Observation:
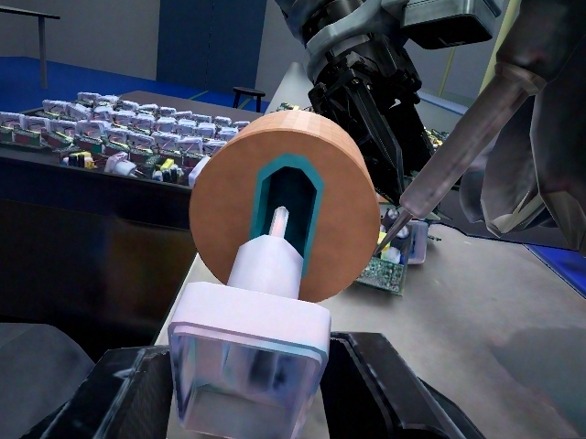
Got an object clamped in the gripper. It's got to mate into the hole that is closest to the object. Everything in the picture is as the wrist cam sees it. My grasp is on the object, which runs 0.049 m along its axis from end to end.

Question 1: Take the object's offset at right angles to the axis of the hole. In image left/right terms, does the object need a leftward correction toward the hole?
No
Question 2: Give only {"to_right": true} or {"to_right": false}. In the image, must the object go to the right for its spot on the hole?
{"to_right": true}
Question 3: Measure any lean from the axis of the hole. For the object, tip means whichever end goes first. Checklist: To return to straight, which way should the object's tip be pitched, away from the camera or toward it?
The tip should be pitched 19.5° away from the camera.
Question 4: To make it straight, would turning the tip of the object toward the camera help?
No
